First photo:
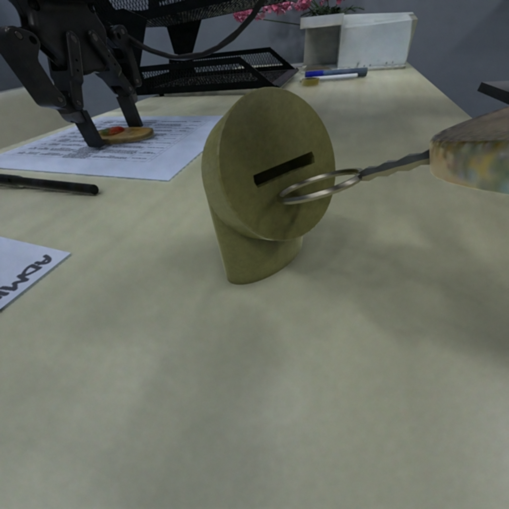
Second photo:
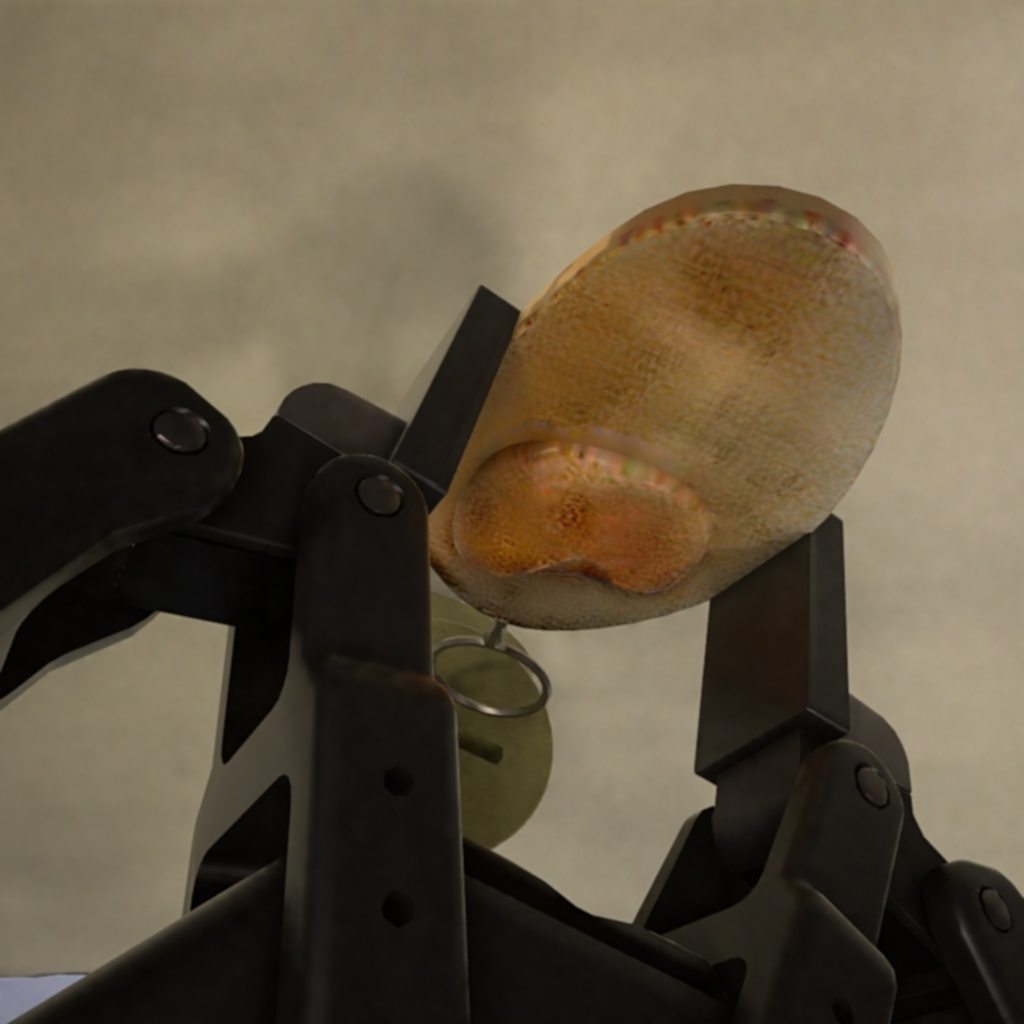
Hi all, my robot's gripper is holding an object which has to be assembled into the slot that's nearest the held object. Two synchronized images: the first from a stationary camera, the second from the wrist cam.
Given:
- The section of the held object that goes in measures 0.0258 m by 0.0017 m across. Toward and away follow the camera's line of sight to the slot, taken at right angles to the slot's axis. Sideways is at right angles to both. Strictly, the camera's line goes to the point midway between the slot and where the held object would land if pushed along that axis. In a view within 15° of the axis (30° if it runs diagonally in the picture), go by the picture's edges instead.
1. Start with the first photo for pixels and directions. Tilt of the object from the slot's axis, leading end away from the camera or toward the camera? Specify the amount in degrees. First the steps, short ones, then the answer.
If it were straight, the object would be seen about 39° from end-on
It's seen about 38° from end-on
Its rear end leans 39 - 38 = 1° toward the camera, so its leading end points away from the camera
Answer: Away, 1°
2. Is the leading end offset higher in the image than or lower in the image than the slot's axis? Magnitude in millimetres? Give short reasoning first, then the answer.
Leading end at [290, 188], slot at [286, 168]
Gap along the axis ≈ 1.6 mm
Pushed straight in, it lands at [287, 188]
Its miss has a component of 19.8 px down in the image
Scale that way ≈ 2.97 px/mm
Offset = 19.8 / 2.97 = 6.7 mm
Answer: Lower, 6.7 mm
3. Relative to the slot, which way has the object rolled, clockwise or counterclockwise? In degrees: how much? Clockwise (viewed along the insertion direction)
0°
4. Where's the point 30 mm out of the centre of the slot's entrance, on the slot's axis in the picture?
[366, 141]
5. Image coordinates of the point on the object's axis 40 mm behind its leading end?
[418, 175]
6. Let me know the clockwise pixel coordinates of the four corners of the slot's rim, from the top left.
[251, 175], [312, 150], [315, 162], [256, 188]
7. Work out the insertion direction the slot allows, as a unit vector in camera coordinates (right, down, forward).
[-0.50, -0.12, 0.86]
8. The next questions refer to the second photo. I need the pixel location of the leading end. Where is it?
[463, 703]
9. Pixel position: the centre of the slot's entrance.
[441, 729]
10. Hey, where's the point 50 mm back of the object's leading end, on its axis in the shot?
[575, 588]
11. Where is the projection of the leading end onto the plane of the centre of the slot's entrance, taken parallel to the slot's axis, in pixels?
[460, 706]
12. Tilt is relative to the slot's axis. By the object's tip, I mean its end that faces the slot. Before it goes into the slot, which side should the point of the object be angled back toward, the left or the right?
It should be angled back toward the right.
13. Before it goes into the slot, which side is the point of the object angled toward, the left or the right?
It's angled toward the left.
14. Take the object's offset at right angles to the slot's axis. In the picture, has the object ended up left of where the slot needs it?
No
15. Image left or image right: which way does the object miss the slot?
Image right
